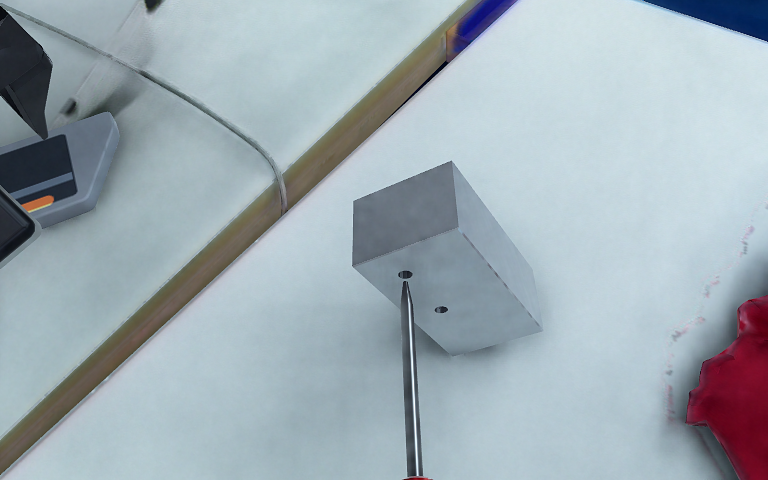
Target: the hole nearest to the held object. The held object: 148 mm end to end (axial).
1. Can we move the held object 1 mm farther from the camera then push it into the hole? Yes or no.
No. That move goes the wrong way. Swing the held object's rear end 5° farther from the camera, pivoting on its leading end. Shift the held object 1 mm closer to the camera. Then guide it straight in.
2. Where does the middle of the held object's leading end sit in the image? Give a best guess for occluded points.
(405, 282)
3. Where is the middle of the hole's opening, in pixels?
(405, 274)
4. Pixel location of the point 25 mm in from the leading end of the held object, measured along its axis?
(408, 339)
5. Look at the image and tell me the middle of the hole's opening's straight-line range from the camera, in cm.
24.7 cm
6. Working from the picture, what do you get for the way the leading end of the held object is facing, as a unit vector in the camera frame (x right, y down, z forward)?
[-0.02, -0.74, 0.68]
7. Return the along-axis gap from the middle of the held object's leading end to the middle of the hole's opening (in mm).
3
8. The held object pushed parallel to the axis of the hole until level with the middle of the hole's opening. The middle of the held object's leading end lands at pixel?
(405, 275)
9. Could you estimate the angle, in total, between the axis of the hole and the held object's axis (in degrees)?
5
